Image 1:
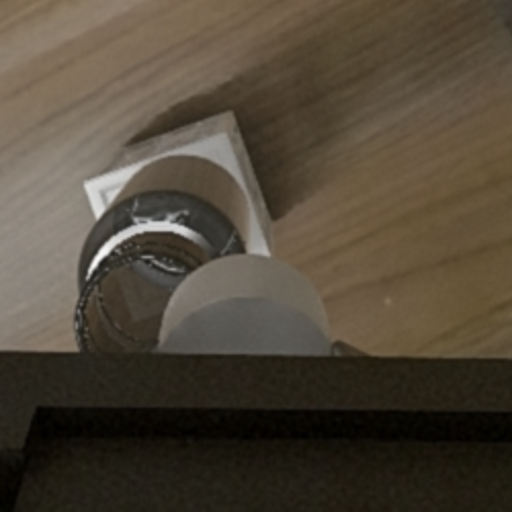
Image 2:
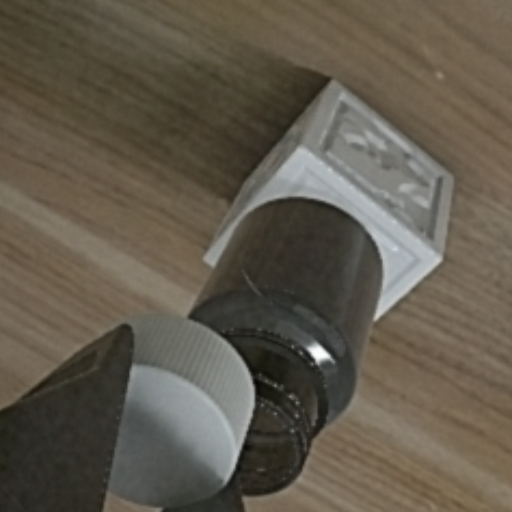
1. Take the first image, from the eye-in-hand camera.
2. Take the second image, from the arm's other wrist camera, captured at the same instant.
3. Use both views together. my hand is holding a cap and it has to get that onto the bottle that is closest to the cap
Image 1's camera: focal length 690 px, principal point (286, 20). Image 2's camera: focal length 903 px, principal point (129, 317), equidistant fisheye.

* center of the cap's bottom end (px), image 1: (245, 332)
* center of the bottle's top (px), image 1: (146, 324)
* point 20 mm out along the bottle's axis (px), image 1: (130, 369)
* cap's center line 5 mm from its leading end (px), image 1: (245, 345)
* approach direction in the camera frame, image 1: [-0.04, -0.01, 1.00]
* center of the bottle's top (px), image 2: (232, 447)
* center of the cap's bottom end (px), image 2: (168, 386)
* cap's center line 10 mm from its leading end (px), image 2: (155, 415)
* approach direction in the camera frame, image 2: [0.36, -0.58, 0.73]
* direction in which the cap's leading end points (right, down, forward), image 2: [0.30, -0.53, 0.79]
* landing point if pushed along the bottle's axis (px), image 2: (175, 374)
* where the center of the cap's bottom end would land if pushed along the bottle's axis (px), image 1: (245, 324)
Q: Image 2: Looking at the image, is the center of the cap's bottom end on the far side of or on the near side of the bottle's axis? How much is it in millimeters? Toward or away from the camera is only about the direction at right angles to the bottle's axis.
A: 13.4 mm to the near side
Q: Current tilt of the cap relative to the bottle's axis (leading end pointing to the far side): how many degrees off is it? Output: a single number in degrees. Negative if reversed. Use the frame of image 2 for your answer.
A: 5
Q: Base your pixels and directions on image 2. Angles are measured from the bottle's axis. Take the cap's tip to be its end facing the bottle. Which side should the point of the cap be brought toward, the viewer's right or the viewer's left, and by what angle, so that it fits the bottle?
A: The viewer's right, 3°
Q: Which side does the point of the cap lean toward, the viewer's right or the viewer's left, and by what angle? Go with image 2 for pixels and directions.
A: The viewer's left, 3°
